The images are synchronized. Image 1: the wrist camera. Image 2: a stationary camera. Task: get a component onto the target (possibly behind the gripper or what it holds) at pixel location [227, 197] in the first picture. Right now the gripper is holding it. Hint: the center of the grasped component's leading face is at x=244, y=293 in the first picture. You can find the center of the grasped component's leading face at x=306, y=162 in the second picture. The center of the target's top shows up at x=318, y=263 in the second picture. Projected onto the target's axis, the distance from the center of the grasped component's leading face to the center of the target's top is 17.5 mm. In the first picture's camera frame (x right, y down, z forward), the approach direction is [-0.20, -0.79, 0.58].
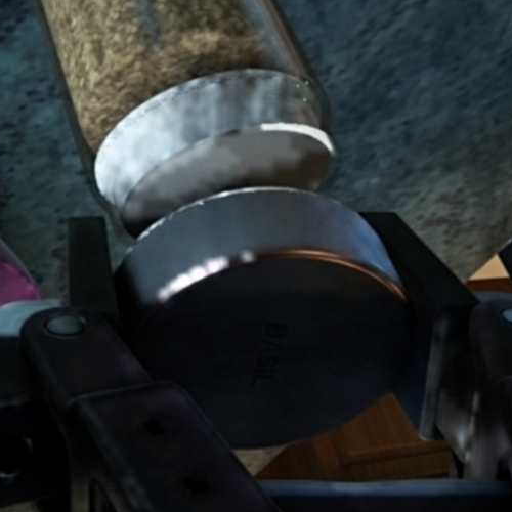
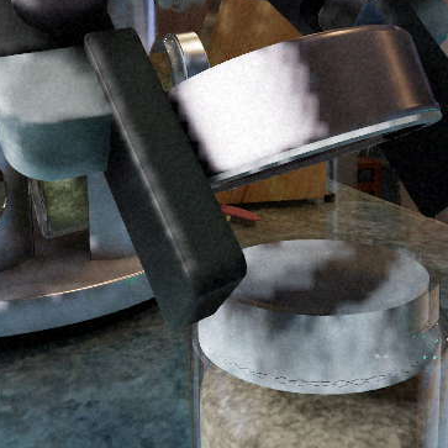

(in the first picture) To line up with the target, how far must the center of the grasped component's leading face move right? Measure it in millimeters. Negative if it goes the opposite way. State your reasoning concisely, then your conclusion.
Leading end at x=244, y=293, target at x=227, y=197
Gap along the axis ≈ 17.5 mm
Pushed straight on, it lands at x=210, y=203
Its miss has a component of 17.1 px left
Scale that way ≈ 5.96 px/mm
Offset = 17.1 / 5.96 = 2.9 mm
So: 2.9

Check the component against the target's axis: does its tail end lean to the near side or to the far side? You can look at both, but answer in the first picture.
near side

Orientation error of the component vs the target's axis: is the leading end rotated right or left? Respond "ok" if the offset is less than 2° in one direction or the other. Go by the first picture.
right

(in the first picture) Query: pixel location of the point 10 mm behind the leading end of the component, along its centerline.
x=258, y=341

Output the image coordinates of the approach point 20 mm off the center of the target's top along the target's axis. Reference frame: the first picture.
x=267, y=302

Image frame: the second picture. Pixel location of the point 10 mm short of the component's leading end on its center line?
x=288, y=104

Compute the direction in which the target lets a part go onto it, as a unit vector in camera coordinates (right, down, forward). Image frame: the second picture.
[0.01, 0.99, 0.11]

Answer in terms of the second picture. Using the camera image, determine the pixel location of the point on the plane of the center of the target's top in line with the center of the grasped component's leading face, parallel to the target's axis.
x=307, y=267
